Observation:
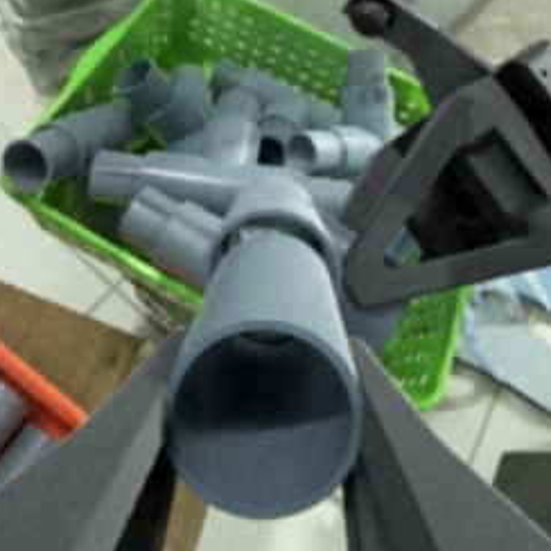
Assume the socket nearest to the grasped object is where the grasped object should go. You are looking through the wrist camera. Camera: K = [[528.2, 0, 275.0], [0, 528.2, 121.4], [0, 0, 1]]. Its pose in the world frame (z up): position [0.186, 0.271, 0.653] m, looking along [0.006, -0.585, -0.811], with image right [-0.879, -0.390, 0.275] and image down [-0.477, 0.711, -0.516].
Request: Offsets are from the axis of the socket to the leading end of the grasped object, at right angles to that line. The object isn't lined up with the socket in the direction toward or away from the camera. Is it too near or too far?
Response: Too far

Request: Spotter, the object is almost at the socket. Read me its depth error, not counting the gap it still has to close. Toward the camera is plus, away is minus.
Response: -1.5 mm

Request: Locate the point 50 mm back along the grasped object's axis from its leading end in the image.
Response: (263, 396)

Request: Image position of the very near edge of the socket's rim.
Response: (273, 217)

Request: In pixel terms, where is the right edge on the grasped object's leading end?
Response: (331, 294)

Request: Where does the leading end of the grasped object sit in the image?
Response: (271, 292)

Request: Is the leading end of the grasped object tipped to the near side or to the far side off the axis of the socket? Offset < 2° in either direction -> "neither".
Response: neither

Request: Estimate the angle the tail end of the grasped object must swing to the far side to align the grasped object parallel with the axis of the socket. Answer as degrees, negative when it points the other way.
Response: -1

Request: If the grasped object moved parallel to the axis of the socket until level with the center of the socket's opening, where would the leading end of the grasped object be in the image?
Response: (271, 284)

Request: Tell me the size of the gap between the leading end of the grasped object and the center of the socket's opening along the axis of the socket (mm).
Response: 7.1 mm

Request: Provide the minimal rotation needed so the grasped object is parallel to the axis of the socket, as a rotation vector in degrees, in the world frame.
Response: [2, 0, 0]

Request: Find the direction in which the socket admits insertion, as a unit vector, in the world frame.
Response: [0.00, -0.58, -0.82]

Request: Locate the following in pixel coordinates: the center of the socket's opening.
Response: (271, 278)

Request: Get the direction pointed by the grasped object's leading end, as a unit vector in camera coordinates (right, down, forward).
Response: [0.02, -0.01, 1.00]

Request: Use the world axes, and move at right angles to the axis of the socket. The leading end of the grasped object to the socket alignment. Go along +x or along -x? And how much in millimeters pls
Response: +x, 0.8 mm

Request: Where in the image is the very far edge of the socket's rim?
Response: (269, 340)

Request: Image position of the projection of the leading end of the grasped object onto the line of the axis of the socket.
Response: (271, 286)

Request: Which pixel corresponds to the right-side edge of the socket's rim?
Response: (333, 280)

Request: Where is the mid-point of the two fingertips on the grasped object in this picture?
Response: (265, 358)
